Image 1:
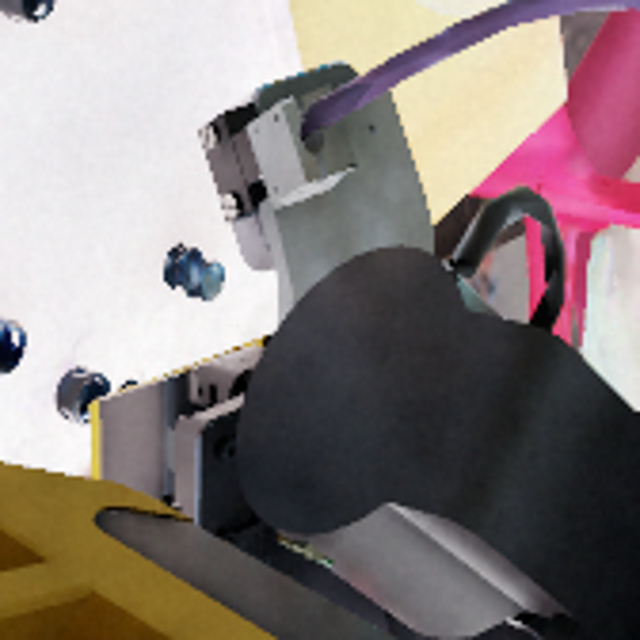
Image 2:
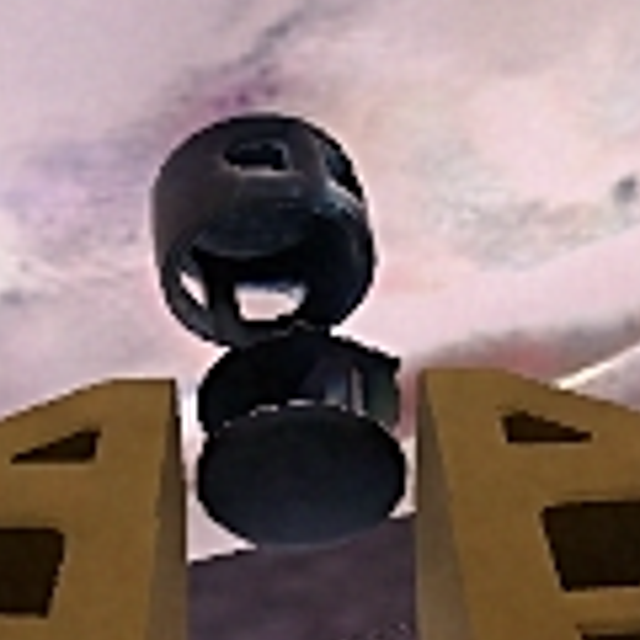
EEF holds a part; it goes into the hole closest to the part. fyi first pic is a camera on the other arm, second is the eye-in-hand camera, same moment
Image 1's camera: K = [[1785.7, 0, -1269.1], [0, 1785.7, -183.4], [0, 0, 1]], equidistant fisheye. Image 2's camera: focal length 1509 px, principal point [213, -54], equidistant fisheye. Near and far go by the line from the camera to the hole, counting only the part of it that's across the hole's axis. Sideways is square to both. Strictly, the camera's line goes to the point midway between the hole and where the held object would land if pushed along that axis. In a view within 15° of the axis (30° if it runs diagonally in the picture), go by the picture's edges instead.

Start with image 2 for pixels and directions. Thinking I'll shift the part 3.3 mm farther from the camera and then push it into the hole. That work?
Not yet. Tilt the part's back end 8° right, pivoting on its leading end. Then make that move, and push it straight in.
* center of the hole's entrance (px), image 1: [93, 399]
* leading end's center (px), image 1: [126, 401]
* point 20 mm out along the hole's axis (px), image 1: [137, 415]
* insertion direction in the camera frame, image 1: [-0.02, 0.04, 1.00]
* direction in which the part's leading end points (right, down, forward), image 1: [0.11, 0.02, 0.99]
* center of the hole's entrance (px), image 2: [271, 278]
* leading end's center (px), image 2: [298, 400]
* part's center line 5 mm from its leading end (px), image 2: [300, 458]
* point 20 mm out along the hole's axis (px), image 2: [315, 486]
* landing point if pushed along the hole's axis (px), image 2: [265, 246]
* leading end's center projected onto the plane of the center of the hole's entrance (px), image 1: [93, 389]
